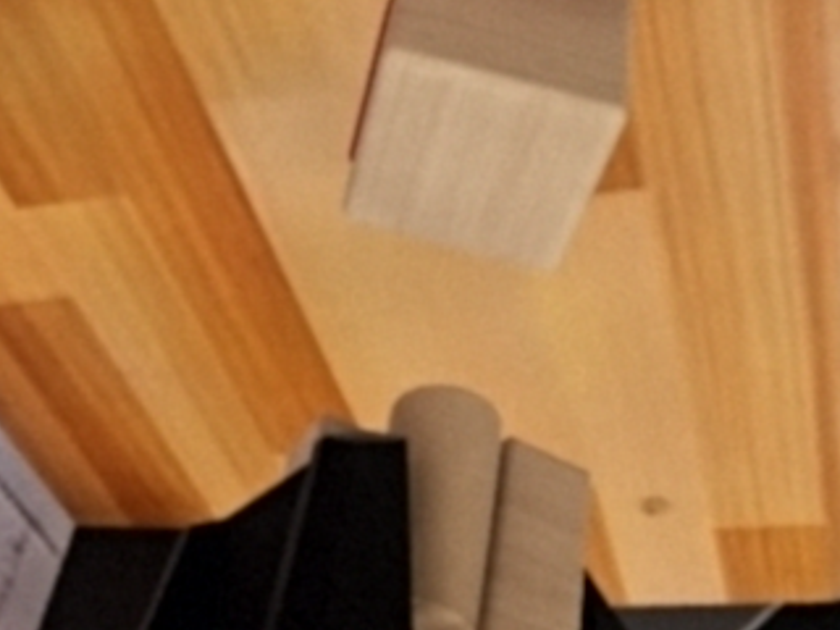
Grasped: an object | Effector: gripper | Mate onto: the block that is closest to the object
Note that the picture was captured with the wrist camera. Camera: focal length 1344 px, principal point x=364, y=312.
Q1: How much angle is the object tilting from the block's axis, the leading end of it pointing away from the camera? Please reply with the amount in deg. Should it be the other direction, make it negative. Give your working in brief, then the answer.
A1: If it were straight, the object would be seen about 55° from end-on
It's seen about 56° from end-on
Its back end leans 56 - 55 = 1° further from the camera, so its leading end points nearer to the camera
Answer: -1

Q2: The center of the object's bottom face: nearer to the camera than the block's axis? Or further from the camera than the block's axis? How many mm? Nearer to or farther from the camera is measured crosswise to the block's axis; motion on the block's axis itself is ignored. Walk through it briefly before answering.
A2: Leading end at x=437, y=461, block at x=475, y=174
Gap along the axis ≈ 34.0 mm
Pushed straight on, it lands at x=467, y=248
Its miss has a component of 74.9 px further from the camera
Scale that way ≈ 5.74 px/mm
Offset = 74.9 / 5.74 = 13.0 mm
Answer: 13.0 mm further

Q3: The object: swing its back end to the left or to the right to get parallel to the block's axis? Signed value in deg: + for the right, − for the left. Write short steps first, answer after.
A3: Leading end at x=437, y=461
10 mm back along its center line: x=424, y=537
If it were straight, that would be at x=426, y=536
The difference has a component of 2.2 px to the left
At about 9.27 px/mm, that's 2.2 / 9.27 = 0.2 mm
Its back end leans asin(0.2 / 10) = 1° that way, so its leading end points to the right
Answer: 1
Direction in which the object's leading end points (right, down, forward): [0.17, -0.75, 0.63]
